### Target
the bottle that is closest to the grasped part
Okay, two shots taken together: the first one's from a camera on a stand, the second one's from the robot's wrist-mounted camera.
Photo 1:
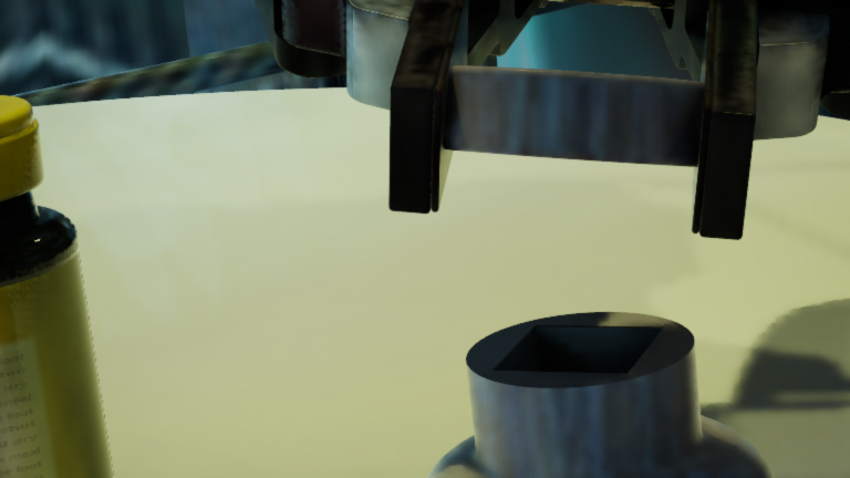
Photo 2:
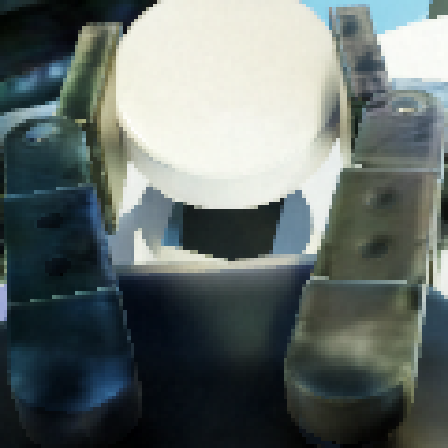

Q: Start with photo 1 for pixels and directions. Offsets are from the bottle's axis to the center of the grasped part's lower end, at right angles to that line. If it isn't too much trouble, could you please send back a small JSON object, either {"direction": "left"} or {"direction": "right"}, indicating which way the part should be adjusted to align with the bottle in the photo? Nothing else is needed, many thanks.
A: {"direction": "left"}

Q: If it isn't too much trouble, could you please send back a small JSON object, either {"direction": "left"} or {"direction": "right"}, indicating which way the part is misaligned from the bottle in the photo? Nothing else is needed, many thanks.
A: {"direction": "right"}

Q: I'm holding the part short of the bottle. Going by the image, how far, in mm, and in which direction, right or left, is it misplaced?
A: 2 mm, right

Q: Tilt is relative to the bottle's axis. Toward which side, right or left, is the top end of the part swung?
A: right

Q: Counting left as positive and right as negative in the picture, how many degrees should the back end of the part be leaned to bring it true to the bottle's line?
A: 9°

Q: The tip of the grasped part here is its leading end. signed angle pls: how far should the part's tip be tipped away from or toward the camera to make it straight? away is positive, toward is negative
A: +13°

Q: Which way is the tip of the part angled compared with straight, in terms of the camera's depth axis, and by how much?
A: Toward the camera, 13°

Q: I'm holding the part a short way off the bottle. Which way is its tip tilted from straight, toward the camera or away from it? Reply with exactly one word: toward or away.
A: toward
